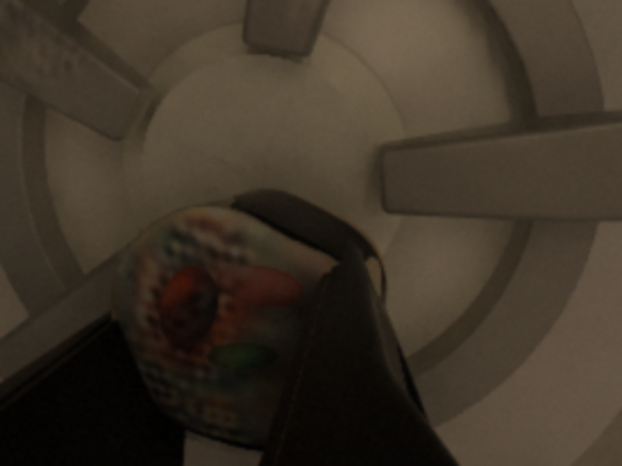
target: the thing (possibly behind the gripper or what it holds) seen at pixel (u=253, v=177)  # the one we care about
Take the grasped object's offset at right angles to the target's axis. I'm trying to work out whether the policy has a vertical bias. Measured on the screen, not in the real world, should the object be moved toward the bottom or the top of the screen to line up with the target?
Top
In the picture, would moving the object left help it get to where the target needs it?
Yes
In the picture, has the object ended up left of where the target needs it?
No
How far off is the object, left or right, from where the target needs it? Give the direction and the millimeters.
8 mm right
